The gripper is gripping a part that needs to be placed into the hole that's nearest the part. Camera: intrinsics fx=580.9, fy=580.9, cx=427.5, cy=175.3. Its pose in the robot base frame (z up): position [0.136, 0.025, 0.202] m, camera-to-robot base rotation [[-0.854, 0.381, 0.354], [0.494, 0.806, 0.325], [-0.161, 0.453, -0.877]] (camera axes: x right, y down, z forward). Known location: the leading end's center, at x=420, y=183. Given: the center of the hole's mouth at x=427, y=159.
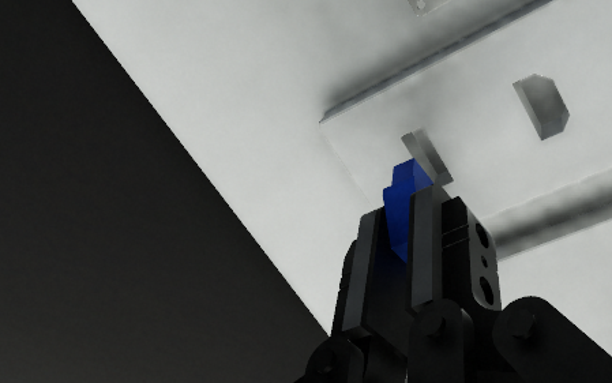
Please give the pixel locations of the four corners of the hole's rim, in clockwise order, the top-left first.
x=399, y=137, x=421, y=126, x=454, y=181, x=432, y=190
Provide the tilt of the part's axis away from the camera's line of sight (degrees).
43
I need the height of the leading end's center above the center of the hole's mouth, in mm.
10
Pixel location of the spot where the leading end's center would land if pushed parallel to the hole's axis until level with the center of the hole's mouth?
x=426, y=167
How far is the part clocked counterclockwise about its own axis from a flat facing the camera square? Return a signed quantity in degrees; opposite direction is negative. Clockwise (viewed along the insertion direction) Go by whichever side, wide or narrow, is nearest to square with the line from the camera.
33
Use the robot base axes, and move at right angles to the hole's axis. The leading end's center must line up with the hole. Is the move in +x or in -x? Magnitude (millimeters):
2 mm -x
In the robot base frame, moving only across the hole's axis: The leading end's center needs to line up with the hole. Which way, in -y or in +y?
-y
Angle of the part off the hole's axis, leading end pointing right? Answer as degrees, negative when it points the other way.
-12
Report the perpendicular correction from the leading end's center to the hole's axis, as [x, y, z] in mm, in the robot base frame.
[-1.6, -2.4, 0.0]
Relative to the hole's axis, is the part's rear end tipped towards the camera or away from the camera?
Away
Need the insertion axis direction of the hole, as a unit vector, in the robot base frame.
[0.00, 0.00, -1.00]
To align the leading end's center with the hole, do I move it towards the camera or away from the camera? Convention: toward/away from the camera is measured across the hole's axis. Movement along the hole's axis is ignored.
Towards
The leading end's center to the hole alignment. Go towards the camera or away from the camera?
Towards
